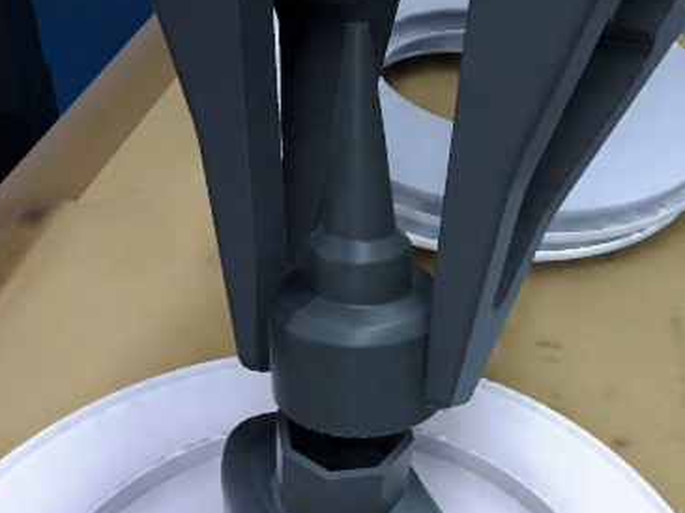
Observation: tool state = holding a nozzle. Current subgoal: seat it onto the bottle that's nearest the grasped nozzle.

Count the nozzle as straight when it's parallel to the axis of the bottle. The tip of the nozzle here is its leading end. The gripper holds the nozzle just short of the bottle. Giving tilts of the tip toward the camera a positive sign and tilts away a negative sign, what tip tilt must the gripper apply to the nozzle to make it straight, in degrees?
-15°
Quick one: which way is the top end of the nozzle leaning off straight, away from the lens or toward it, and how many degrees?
Away from the lens, 15°
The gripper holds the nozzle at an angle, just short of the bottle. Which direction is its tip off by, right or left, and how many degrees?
Right, 4 degrees
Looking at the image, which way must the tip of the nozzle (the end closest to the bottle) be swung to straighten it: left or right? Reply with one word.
left
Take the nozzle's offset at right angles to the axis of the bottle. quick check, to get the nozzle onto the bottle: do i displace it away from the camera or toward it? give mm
toward the camera, 4.0 mm
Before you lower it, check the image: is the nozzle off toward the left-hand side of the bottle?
No
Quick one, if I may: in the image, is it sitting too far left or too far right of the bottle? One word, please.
right
